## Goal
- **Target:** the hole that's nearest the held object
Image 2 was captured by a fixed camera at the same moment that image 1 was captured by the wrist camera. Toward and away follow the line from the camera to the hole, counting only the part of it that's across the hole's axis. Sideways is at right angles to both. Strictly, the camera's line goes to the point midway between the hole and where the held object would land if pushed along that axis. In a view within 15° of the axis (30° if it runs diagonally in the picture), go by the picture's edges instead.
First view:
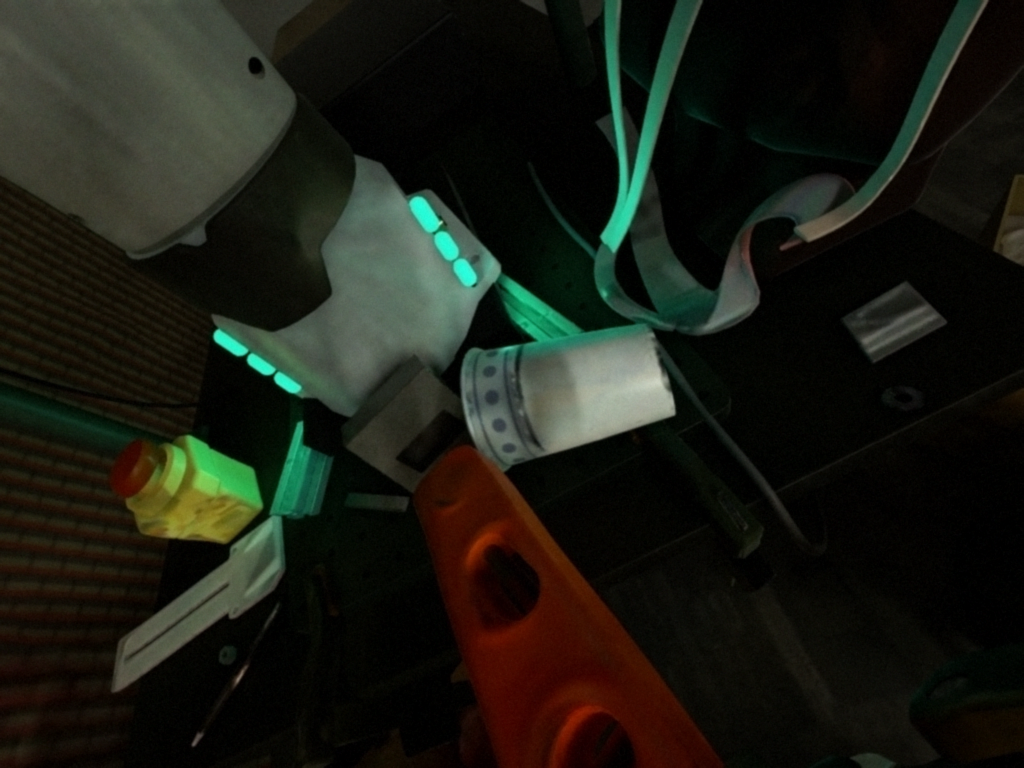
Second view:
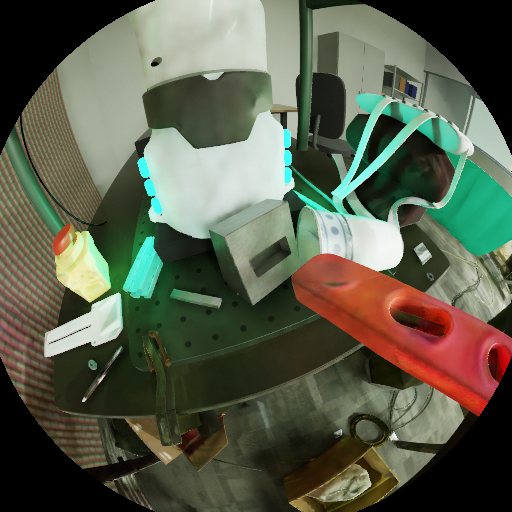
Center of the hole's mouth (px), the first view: (432, 441)
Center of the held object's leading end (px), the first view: (449, 471)
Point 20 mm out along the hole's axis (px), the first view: (441, 458)
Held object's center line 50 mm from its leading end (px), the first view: (484, 538)
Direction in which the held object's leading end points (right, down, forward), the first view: [-0.40, -0.34, 0.85]
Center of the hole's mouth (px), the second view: (271, 256)
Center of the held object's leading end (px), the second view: (306, 272)
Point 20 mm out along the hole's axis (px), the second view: (290, 265)
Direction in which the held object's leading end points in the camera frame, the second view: [-0.58, -0.33, 0.75]
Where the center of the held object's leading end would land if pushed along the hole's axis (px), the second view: (272, 255)
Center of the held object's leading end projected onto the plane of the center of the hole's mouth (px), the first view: (432, 440)
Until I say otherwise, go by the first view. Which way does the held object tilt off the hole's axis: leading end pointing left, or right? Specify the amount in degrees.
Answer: Right, 1 degree
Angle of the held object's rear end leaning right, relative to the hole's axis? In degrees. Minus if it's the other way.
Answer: -1
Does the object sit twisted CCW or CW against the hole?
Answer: It sits twisted 2° CW.
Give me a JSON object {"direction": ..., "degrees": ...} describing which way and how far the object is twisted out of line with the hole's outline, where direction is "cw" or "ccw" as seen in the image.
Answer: {"direction": "cw", "degrees": 2}
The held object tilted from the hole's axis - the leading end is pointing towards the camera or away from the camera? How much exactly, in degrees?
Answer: Towards, 1 degree
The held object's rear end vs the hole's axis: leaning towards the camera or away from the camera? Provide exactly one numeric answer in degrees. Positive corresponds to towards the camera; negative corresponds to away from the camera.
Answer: -1
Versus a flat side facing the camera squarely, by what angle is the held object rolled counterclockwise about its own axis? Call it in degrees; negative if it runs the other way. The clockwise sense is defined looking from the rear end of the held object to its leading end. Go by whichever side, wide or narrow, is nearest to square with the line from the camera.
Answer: 19
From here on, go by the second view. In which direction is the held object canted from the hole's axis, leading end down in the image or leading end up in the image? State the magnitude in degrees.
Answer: Up, 1 degree
